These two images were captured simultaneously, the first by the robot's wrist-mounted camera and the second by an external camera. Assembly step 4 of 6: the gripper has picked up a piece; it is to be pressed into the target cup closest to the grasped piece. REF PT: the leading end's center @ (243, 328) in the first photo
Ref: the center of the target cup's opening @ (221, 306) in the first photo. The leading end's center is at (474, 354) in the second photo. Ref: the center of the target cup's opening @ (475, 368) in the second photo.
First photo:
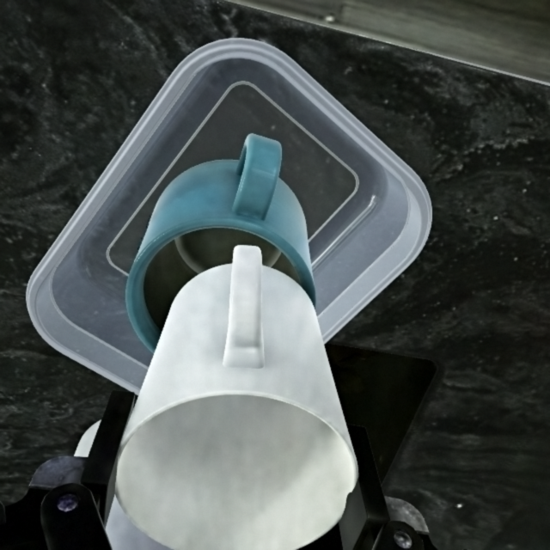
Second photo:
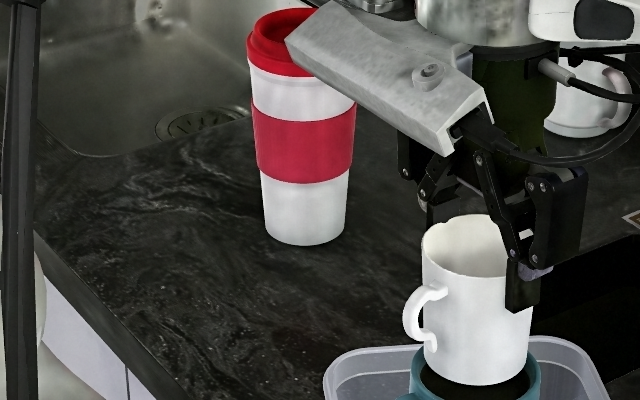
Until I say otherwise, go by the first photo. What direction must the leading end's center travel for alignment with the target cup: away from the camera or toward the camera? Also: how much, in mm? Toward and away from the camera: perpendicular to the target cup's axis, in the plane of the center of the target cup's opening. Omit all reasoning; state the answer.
9.7 mm toward
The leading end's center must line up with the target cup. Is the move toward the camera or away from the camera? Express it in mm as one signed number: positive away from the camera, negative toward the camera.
-9.7
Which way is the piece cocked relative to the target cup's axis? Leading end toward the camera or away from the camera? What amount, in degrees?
1 degree away
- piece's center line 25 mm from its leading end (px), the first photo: (241, 364)
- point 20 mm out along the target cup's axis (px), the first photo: (218, 333)
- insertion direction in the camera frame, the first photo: [-0.03, -0.48, 0.88]
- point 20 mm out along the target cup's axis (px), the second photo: (477, 343)
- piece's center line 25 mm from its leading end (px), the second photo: (476, 322)
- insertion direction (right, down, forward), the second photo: [0.00, 0.86, 0.51]
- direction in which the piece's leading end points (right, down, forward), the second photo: [0.01, 0.86, 0.51]
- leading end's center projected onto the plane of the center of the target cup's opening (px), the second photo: (474, 355)
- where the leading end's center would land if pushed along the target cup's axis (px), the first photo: (243, 326)
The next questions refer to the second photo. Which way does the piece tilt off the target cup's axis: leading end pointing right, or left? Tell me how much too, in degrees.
0 degrees
